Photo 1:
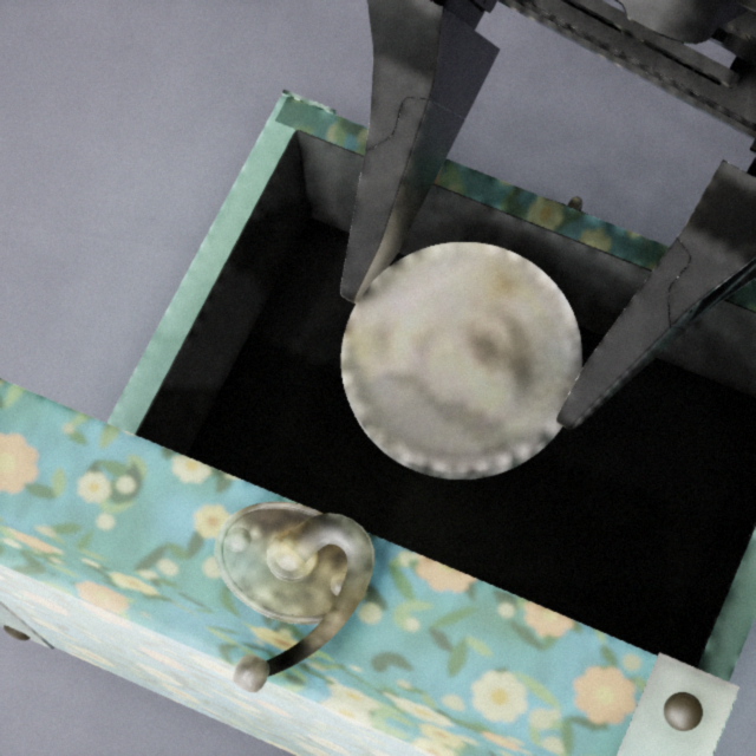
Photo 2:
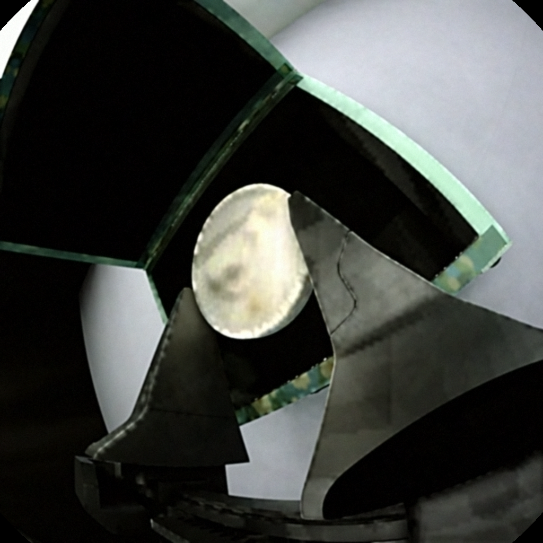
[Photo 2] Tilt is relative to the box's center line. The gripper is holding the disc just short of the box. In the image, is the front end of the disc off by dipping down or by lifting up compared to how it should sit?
down
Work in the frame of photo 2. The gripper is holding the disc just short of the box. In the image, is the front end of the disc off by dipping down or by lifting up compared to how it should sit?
down
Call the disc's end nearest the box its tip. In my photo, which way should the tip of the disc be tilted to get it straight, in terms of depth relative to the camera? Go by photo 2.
Away from the camera
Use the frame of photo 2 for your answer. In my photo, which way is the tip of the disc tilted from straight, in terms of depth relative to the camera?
Toward the camera
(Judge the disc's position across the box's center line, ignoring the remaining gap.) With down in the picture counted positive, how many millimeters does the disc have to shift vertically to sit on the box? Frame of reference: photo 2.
-0.7 mm
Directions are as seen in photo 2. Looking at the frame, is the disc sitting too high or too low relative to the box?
Too low
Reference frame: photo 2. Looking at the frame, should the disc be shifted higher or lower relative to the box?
Higher
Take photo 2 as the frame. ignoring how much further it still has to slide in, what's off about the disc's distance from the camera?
it's too close
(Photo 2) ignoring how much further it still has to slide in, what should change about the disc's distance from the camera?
make it farther
